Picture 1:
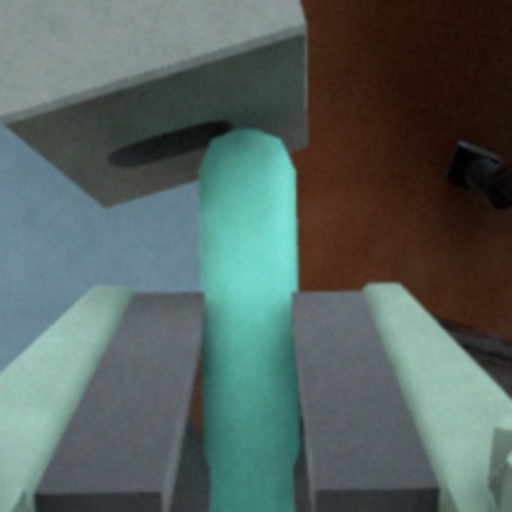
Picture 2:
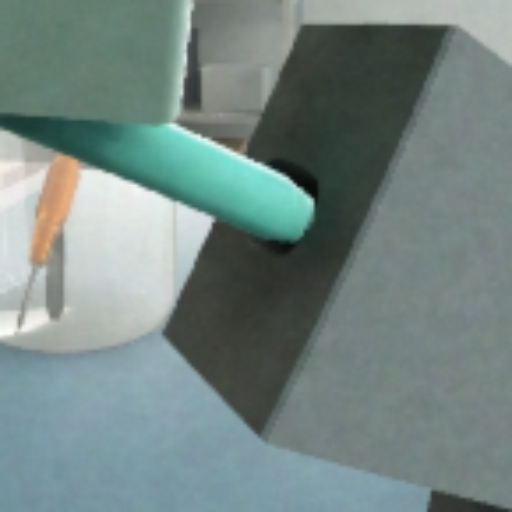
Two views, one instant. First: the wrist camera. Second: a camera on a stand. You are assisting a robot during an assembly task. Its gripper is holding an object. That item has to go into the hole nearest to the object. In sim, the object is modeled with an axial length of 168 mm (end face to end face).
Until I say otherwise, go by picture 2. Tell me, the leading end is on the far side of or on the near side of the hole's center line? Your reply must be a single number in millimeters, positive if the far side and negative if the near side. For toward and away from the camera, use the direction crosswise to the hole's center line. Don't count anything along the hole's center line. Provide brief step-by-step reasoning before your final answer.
Picture 2: leading end at (307, 222), hole at (276, 206)
Picture 1: leading end at (246, 132), hole at (171, 145)
Let g be the gap along the axis, d the offset away from picture 2's camera, and s the offset downward in picture 2
s ≈ 0.1 mm
In picture 2 it looks -3.2 mm out along the axis: 0.87 g + 0.49 d = -3.2
In picture 1 it looks 8.2 mm across the axis (right is positive): -1.0 d + 0.06 s = 8.2
Solving: g = 0.9 mm, d = -8.2 mm
Final answer: -8.2

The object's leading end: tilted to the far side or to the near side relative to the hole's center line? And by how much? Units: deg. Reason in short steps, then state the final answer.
If it were straight, the object would be seen about 58° from end-on
It's seen about 74° from end-on
Its tail end leans 74 - 58 = 16° to the far side, so its leading end points to the near side
Final answer: 16° to the near side
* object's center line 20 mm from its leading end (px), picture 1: (249, 322)
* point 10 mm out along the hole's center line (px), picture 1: (198, 237)
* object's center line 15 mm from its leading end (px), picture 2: (158, 155)
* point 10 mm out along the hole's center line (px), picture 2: (193, 168)
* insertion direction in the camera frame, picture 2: [0.86, 0.32, 0.40]
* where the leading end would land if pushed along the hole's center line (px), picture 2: (314, 225)
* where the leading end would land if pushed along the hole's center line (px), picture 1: (244, 123)

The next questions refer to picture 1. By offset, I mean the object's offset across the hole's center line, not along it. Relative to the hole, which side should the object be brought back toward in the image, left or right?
Left

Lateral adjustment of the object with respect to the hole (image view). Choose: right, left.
Left

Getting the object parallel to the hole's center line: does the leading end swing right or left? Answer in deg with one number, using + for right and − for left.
-16

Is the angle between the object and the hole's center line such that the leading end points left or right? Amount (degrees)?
16° right
